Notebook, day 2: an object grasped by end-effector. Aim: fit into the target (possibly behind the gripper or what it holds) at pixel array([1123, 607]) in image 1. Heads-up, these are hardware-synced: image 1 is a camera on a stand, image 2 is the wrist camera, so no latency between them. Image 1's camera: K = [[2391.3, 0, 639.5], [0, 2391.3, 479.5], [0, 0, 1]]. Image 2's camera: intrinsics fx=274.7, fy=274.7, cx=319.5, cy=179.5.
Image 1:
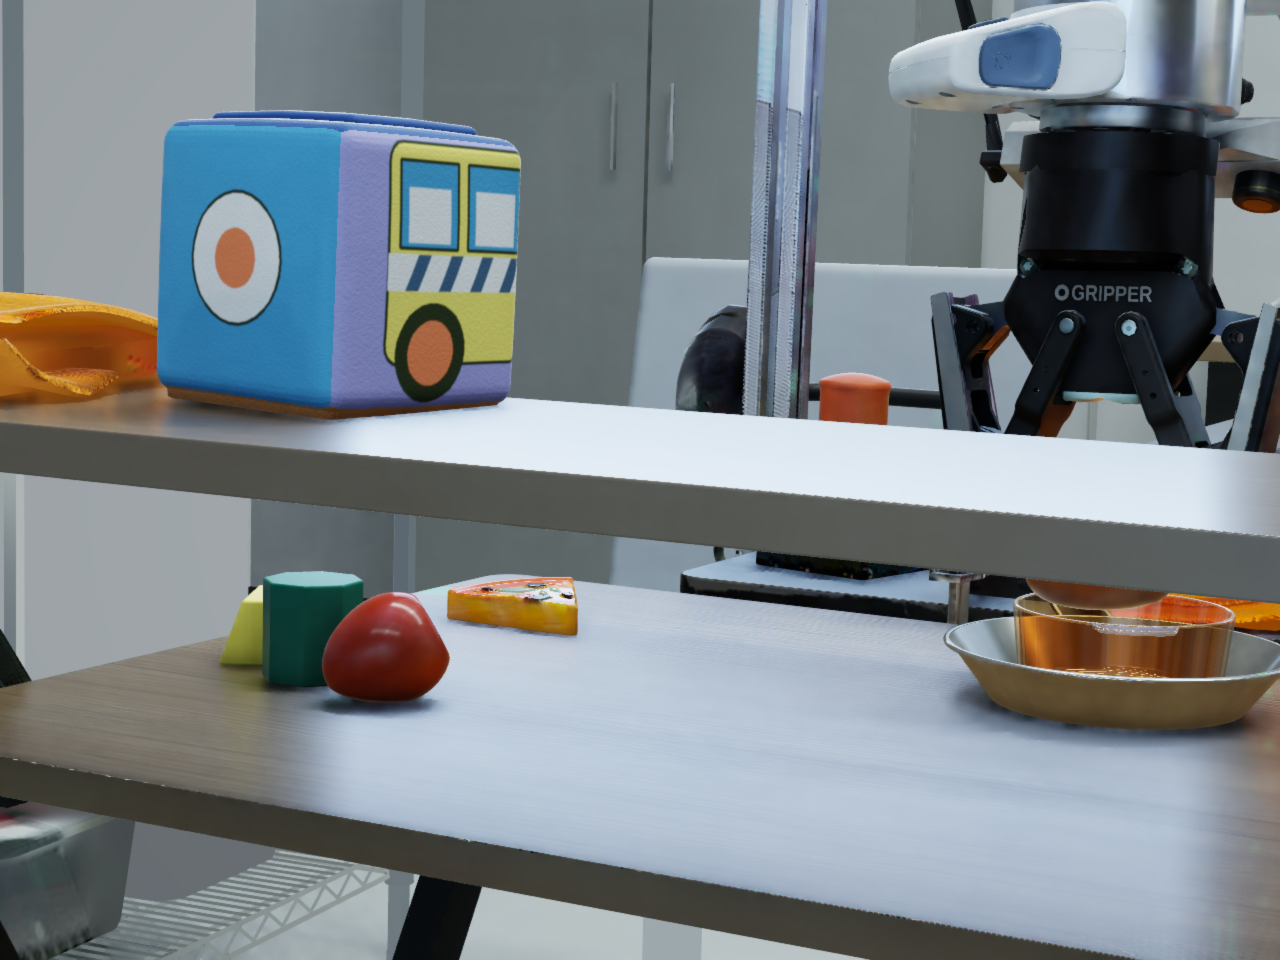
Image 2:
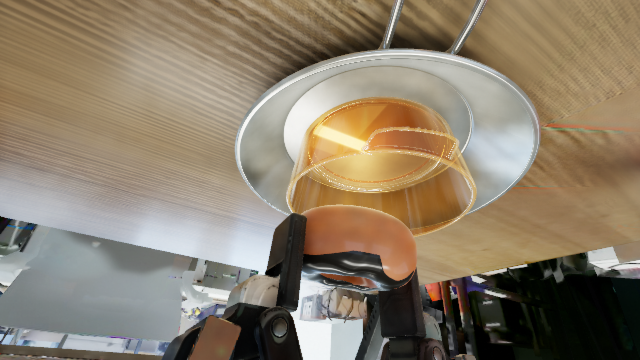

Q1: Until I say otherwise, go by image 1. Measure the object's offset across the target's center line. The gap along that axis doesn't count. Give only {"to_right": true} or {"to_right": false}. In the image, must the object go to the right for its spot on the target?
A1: {"to_right": true}
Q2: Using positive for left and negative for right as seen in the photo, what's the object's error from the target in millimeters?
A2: +10 mm
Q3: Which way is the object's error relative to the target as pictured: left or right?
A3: Left
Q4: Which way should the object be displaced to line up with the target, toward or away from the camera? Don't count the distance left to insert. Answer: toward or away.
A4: away
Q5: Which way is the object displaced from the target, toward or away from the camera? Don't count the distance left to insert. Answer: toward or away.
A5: toward
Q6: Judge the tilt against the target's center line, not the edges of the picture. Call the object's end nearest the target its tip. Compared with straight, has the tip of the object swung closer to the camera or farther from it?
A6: farther
